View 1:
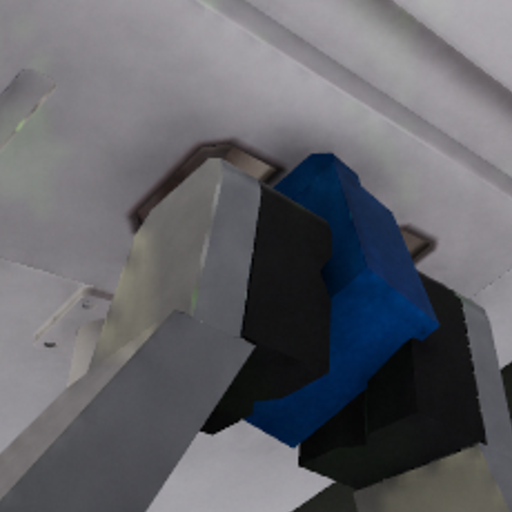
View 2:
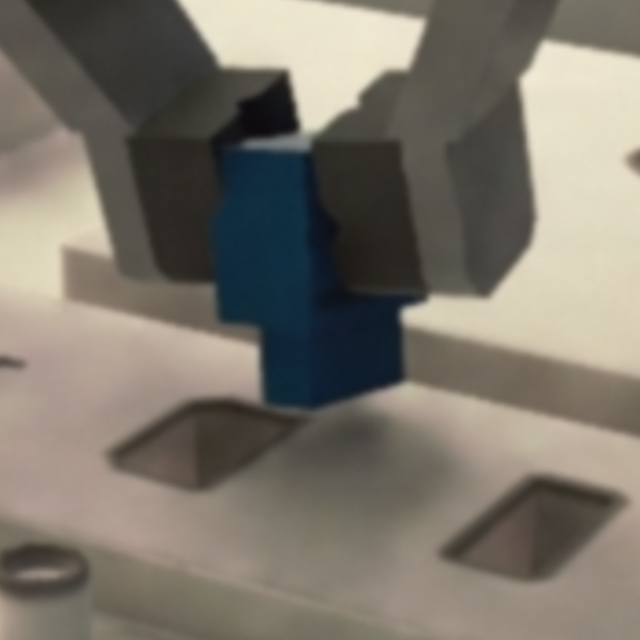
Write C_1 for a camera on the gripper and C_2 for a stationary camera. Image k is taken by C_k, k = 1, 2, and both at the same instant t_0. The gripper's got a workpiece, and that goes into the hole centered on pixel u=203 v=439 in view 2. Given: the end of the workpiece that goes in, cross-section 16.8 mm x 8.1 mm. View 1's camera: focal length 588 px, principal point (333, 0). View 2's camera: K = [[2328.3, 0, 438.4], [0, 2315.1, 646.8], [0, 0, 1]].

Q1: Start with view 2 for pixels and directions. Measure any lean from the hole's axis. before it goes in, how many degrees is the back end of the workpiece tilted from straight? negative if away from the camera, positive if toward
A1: -12°
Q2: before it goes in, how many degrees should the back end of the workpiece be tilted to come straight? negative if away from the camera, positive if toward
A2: +12°
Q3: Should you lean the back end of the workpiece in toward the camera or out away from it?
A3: toward
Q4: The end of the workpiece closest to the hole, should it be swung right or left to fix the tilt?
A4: It should be swung left.
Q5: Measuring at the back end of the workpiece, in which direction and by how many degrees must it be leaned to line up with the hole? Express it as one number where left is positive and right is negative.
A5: -4°
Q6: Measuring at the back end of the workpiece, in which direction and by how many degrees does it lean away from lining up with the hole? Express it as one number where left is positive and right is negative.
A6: +4°
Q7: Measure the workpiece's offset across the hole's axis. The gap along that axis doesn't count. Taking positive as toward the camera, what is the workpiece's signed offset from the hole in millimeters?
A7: -4.1 mm
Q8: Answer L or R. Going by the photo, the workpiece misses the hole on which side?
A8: R
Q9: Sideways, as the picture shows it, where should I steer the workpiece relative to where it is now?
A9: Further left
